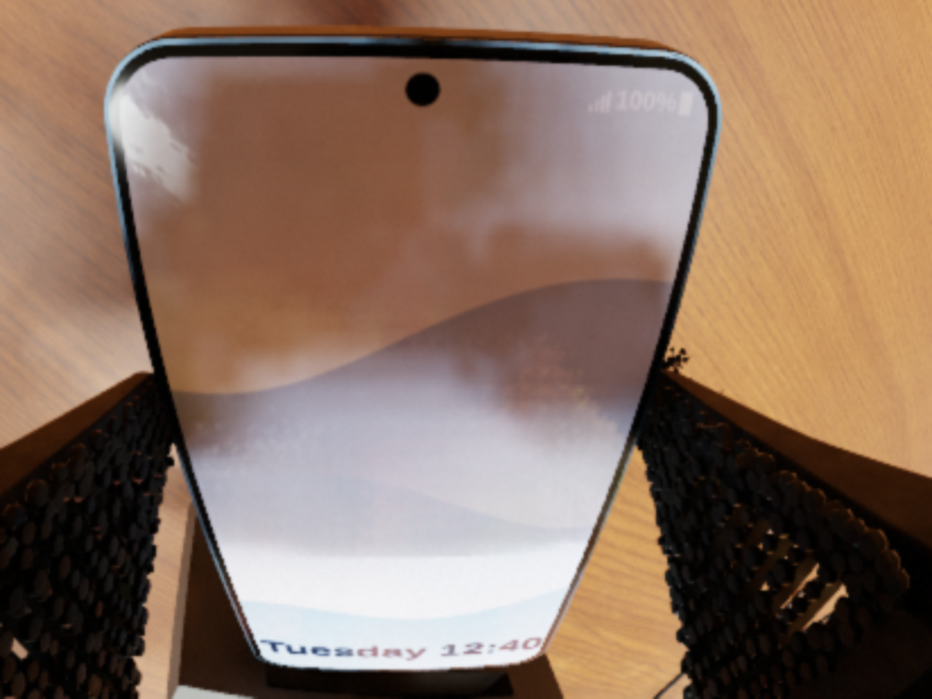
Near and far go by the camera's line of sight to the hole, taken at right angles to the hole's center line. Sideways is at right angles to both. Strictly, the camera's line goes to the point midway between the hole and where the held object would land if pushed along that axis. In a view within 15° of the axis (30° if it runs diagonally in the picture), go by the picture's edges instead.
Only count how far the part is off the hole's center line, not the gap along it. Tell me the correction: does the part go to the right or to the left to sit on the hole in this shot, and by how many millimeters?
To the right, 4.7 millimeters
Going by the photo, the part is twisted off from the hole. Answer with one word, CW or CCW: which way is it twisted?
CW
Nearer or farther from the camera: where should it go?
farther
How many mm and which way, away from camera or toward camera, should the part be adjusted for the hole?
3.7 mm away from the camera.
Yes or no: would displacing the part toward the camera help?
No
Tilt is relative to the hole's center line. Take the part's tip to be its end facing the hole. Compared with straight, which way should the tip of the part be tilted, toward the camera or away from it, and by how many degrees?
Toward the camera, 20°
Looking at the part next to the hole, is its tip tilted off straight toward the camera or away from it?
Its tip is tilted off away from the camera.
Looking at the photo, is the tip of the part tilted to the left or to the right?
To the right.
